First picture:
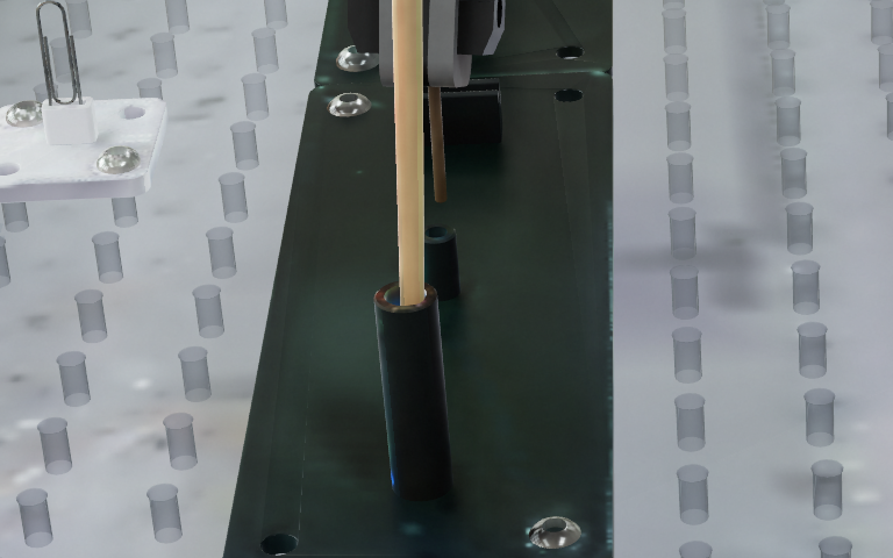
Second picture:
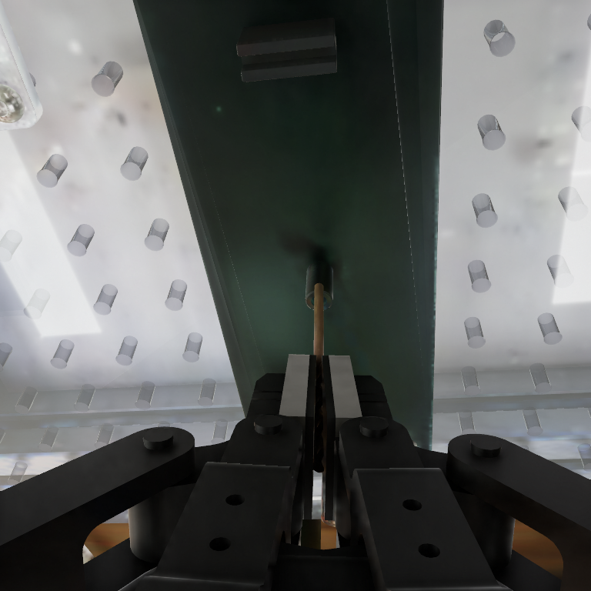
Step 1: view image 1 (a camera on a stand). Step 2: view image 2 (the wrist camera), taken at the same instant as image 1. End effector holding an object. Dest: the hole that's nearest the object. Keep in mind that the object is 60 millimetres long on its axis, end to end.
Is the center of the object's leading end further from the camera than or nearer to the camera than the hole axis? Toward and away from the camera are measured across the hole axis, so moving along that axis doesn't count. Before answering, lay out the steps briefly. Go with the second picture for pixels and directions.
The second picture: leading end at (318, 285), hole at (319, 301)
The first picture: leading end at (441, 200), hole at (436, 232)
Let g be the gap along the axis, d the offset away from the second picture's camera, and s the offset to the right in the second picture
s ≈ -0.2 mm
In the second picture it looks -4.3 mm out along the axis: 0.65 g + 0.76 d = -4.3
In the first picture it looks 6.4 mm out along the axis: 0.87 g - 0.47 d - 0.1 s = 6.4
Solving: g = 2.9 mm, d = -8.2 mm
Answer: nearer
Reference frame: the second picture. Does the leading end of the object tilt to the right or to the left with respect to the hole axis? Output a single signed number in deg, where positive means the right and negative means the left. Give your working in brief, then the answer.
Leading end at (318, 285)
50 mm back along its center line: (318, 432)
If it were straight, that would be at (314, 432)
The difference has a component of 4.4 px to the right
At about 4.62 px/mm, that's 4.4 / 4.62 = 1.0 mm
Its rear end leans asin(1.0 / 50) = 1° that way, so its leading end points to the left
Answer: -1
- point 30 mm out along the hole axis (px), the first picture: (424, 99)
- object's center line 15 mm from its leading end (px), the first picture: (436, 135)
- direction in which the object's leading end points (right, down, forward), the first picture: [0.05, 0.86, 0.50]
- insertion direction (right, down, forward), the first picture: [0.07, 0.86, 0.50]
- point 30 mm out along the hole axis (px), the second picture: (316, 379)
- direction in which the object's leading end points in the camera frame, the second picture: [0.03, -0.65, 0.76]
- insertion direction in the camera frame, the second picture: [0.05, -0.65, 0.76]
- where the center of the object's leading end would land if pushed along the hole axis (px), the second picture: (319, 279)
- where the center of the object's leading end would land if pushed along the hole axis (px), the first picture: (442, 212)
